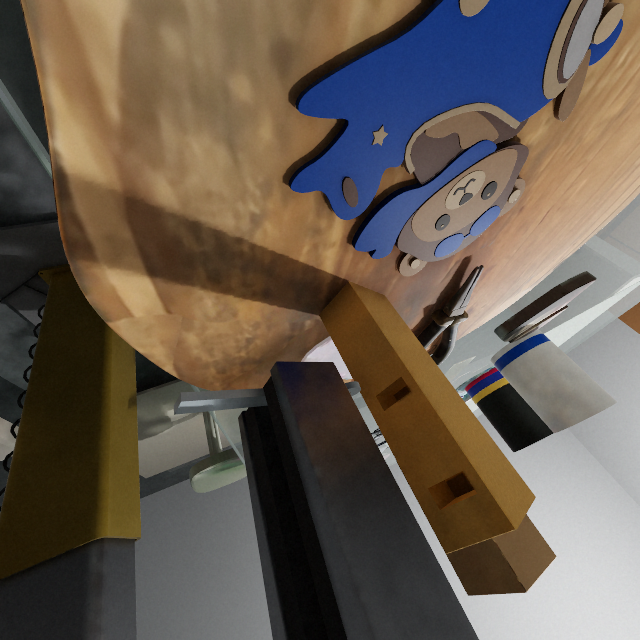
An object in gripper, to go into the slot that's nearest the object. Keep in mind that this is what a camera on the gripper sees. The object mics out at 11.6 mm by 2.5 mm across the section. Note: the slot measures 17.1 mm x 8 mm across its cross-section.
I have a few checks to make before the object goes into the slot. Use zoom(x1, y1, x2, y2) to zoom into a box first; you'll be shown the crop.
zoom(320, 330, 430, 440)
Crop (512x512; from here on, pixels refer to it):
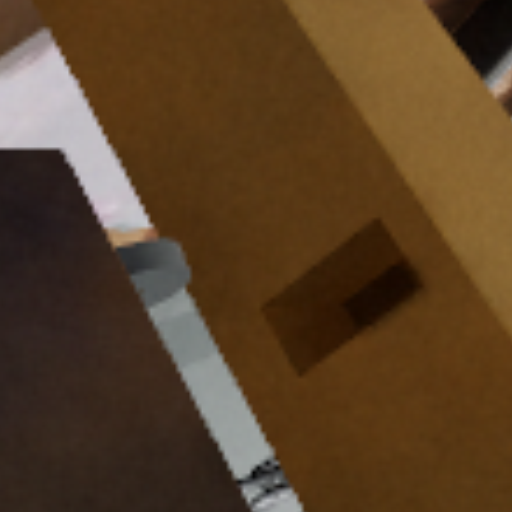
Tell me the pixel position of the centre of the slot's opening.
(338, 297)
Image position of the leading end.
(170, 280)
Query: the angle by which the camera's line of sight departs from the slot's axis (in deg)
31 degrees
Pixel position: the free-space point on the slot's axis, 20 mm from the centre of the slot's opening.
(221, 303)
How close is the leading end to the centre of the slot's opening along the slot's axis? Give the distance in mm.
26.5 mm
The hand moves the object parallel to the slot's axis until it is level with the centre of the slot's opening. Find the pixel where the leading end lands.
(330, 275)
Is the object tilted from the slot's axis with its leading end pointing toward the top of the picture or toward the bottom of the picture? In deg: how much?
up, 2 degrees
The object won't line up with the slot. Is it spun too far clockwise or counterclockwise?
It's spun 6° too far clockwise.
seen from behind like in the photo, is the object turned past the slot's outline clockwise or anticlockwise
clockwise
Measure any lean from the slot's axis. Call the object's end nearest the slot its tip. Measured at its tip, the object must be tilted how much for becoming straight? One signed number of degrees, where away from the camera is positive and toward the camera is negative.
+8°
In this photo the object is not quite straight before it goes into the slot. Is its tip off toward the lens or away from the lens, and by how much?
Toward the lens, 8°
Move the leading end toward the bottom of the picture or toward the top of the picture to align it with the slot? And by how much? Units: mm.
down, 2.2 mm
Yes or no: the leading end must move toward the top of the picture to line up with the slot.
no
